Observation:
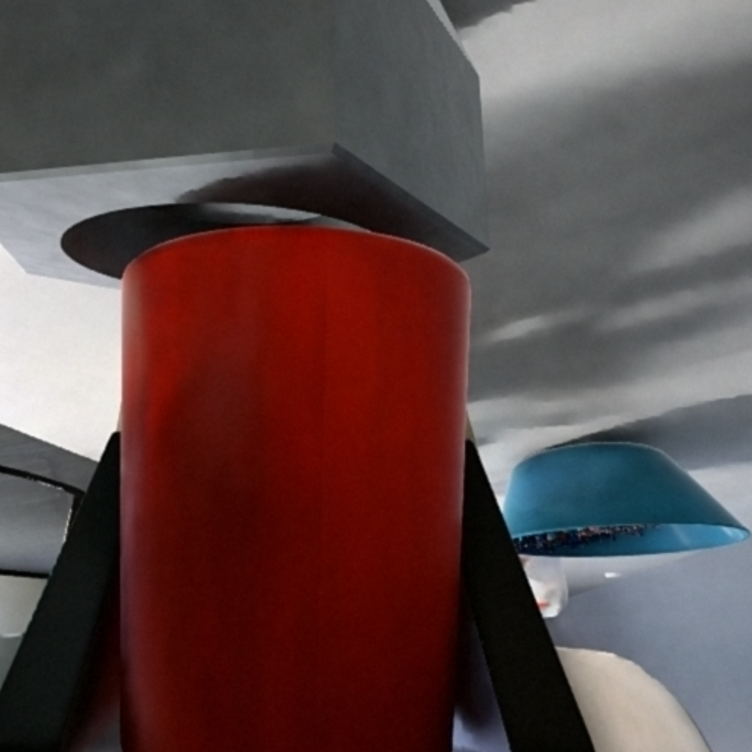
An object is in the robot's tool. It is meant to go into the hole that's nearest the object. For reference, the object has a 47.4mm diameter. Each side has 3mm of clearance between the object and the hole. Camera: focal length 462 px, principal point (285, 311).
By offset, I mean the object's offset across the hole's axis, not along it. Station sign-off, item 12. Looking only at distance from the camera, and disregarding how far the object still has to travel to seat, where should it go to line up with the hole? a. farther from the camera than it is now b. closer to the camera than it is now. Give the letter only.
a

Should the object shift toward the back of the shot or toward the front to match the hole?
Toward the back

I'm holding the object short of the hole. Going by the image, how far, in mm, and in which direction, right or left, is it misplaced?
9.8 mm, right

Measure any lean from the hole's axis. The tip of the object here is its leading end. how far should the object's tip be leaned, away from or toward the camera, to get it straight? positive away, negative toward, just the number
-4°
